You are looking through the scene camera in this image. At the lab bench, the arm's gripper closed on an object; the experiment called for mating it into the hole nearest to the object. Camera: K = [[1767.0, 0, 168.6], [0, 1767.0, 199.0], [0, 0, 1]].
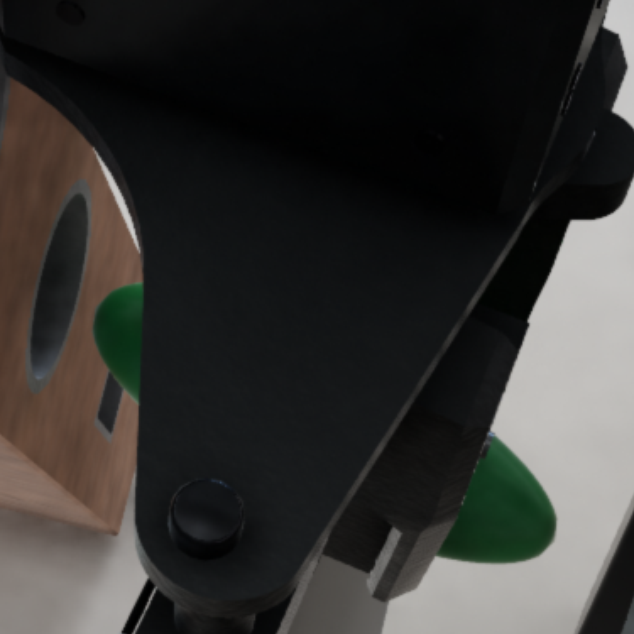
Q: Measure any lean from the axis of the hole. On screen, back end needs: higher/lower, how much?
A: Higher, 14°
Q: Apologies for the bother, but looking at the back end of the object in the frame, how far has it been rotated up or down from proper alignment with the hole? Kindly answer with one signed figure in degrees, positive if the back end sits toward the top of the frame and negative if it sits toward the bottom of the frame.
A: -14°
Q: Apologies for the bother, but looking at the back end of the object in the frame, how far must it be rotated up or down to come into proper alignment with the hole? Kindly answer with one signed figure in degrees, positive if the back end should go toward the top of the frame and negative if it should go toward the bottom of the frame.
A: +14°
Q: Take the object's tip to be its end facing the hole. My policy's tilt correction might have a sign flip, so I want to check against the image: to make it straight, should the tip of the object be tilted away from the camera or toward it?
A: The tip should be tilted away from the camera.
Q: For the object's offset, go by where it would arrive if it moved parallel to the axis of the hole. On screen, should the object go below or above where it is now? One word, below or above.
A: above
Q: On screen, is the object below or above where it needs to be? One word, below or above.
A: below
